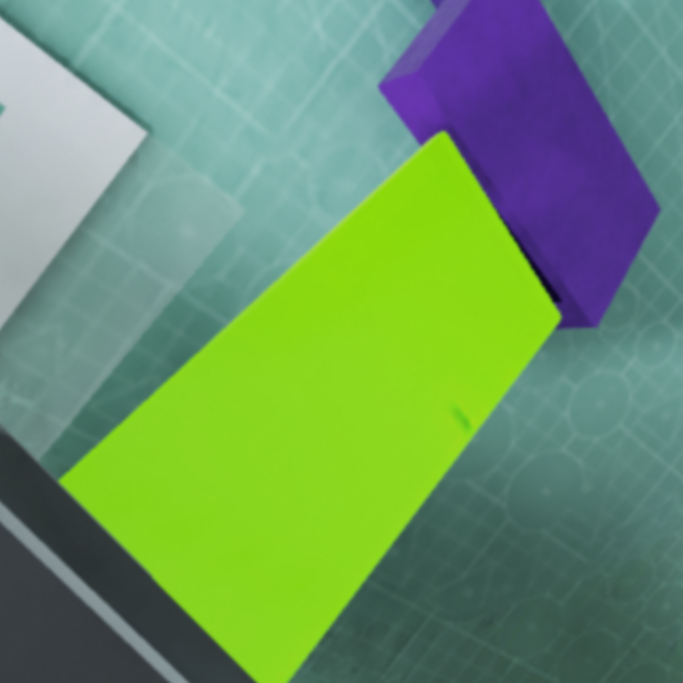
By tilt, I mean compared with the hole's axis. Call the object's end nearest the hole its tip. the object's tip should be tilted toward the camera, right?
yes
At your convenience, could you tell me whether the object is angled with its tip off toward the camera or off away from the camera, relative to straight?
Away
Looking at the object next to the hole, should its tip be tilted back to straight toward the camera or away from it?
Its tip should be tilted back toward the camera.
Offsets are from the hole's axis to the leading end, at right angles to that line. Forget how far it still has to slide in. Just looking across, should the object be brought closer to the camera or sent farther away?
farther away
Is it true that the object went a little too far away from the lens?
No
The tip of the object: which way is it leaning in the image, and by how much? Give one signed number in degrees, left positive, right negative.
-7°
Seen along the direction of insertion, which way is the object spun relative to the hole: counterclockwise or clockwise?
It's spun counterclockwise.
